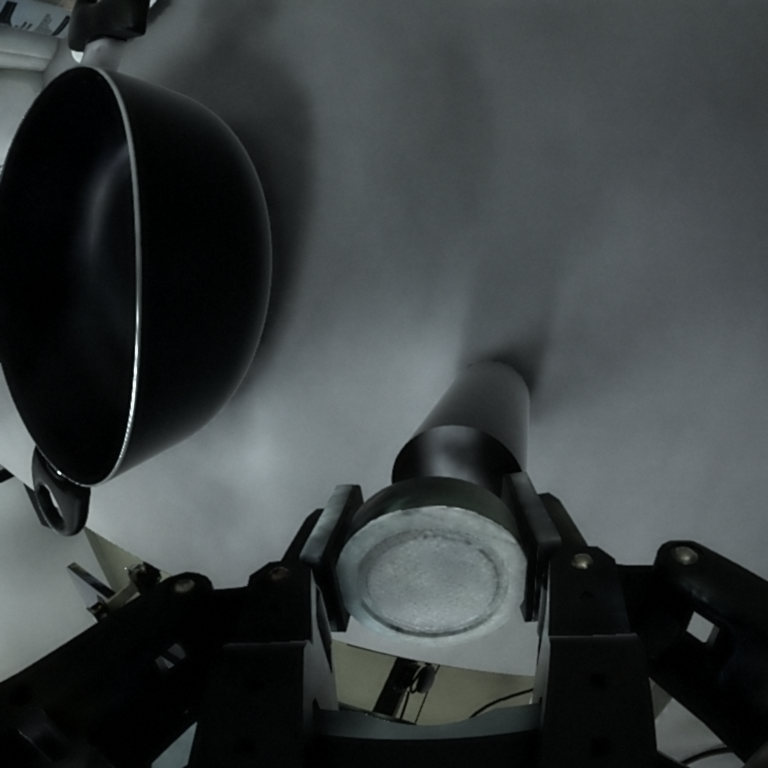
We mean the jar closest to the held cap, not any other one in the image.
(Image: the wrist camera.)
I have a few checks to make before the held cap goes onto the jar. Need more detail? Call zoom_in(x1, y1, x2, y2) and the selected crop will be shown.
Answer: zoom_in(250, 350, 540, 640)
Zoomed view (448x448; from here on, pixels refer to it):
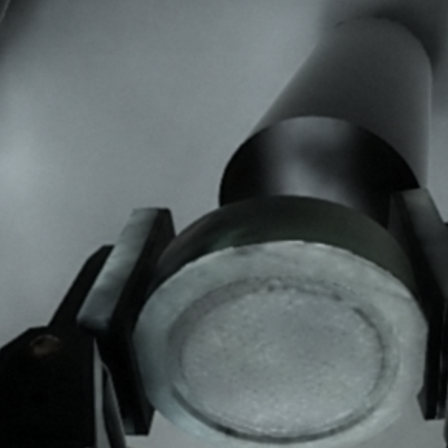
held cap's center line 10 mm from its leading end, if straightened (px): [264, 355]
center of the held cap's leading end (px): [283, 312]
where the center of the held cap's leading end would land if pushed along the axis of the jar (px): [320, 218]
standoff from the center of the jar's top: 28.8 mm

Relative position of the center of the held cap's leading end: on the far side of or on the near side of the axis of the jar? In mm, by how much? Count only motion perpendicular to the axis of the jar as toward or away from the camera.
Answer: far side, 0.4 mm

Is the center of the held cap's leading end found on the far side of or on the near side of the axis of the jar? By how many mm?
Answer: far side, 0.4 mm
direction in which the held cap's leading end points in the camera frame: [0.12, -0.25, 0.96]

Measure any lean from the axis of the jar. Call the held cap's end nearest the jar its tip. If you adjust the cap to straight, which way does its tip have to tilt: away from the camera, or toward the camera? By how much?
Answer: Toward the camera, 5 degrees

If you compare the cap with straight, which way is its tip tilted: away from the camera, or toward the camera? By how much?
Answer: Away from the camera, 5 degrees
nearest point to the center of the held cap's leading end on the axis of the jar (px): [280, 308]

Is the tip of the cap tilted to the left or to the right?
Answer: The tip is tilted to the left.

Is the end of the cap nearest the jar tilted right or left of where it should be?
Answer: left
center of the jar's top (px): [318, 215]
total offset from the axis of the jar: 0.7 mm
